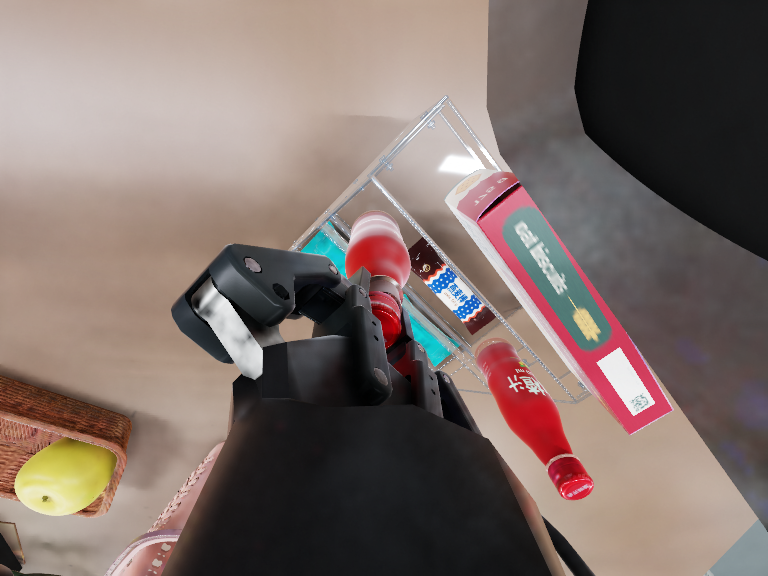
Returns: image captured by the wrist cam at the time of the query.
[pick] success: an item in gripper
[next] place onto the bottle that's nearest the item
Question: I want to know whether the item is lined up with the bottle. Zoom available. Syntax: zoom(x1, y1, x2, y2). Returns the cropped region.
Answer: zoom(310, 250, 430, 370)
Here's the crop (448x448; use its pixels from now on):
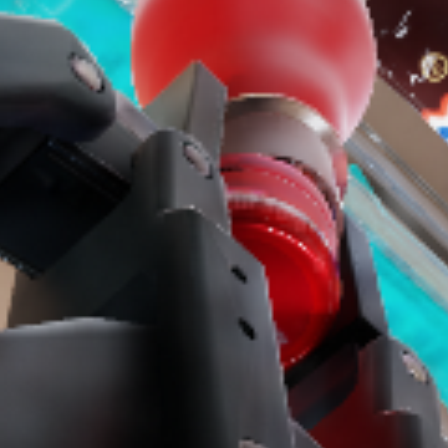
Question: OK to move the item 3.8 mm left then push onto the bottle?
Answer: No. That move goes the wrong way. Swing the item's tail end 2° right, pivoting on its leading end. Shift the item 3.8 mm right. Then slide it straight on.
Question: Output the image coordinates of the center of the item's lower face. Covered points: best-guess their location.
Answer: x=240, y=236
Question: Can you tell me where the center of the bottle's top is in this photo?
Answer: x=265, y=225
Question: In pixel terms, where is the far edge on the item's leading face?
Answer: x=245, y=317
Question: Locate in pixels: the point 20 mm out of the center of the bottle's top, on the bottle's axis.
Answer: x=270, y=294
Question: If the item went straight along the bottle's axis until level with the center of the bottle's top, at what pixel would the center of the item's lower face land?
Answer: x=240, y=226
